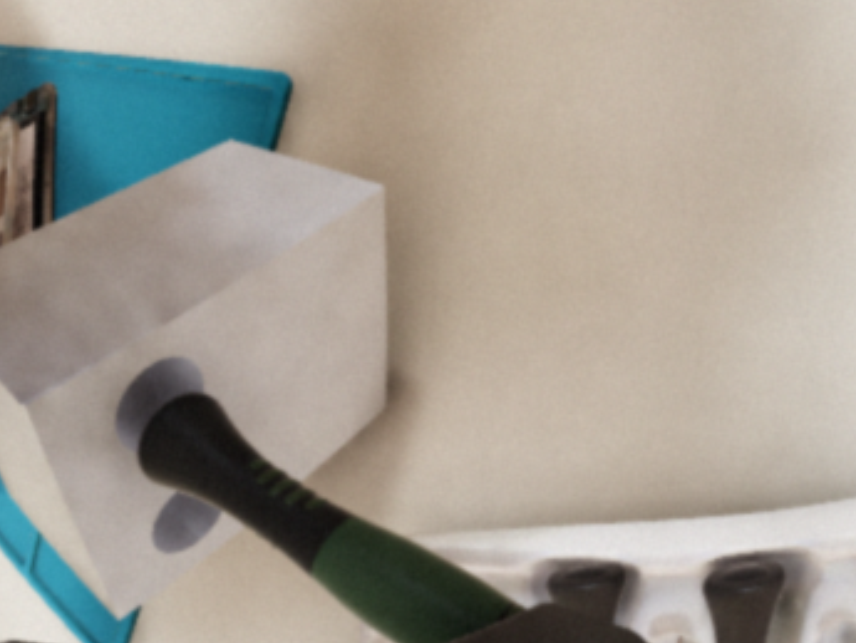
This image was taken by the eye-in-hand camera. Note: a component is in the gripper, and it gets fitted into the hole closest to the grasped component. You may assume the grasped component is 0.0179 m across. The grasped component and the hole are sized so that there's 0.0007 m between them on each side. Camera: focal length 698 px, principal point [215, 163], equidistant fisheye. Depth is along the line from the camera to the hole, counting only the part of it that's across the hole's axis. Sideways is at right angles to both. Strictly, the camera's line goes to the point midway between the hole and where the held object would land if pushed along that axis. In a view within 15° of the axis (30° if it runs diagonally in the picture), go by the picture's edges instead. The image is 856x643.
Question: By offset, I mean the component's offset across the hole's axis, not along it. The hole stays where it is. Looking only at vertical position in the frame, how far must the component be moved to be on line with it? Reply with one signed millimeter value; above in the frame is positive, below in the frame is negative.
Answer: +2 mm
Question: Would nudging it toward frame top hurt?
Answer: No
